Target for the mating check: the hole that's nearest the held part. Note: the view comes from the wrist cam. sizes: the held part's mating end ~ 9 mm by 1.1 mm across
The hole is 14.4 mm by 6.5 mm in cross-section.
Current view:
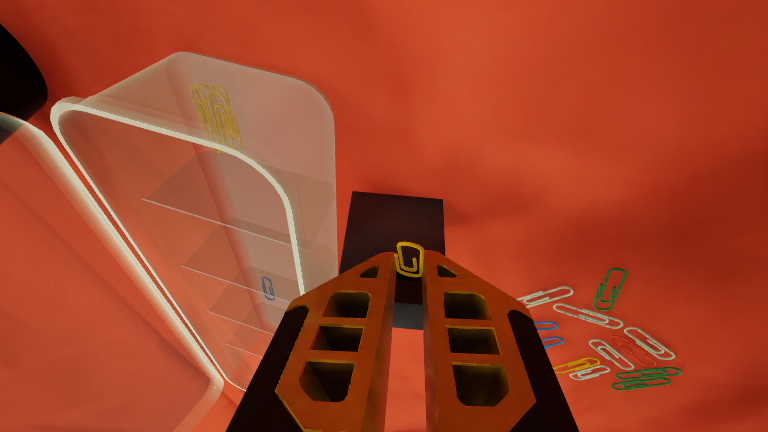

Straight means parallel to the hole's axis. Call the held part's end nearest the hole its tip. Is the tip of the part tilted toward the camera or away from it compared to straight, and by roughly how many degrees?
Away from the camera, 19°

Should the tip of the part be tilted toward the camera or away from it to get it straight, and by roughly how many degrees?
Toward the camera, 19°

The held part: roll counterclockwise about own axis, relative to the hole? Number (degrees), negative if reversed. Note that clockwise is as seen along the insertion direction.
-9

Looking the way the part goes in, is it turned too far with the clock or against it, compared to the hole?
With it

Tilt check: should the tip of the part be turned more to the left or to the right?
left

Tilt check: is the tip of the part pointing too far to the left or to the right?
right

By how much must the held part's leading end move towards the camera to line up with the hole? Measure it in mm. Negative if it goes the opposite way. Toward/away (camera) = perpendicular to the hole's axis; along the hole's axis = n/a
-8.0

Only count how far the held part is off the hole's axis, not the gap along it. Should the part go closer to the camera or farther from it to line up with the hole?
Farther

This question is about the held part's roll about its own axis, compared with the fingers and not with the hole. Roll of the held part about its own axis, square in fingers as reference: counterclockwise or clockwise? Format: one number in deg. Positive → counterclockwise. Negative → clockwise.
-10

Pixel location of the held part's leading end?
[409, 275]

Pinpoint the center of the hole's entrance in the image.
[403, 272]

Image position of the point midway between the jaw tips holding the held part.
[410, 262]

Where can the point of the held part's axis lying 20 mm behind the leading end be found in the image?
[408, 258]

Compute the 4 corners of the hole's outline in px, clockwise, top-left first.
[385, 264], [421, 267], [421, 281], [384, 278]

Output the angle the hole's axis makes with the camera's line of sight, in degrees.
33

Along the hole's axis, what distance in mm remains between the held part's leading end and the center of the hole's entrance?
11.5 mm

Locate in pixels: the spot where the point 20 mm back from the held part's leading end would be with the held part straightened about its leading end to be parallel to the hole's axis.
[416, 240]

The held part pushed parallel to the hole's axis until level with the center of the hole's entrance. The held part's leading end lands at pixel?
[406, 291]

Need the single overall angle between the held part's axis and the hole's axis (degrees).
20
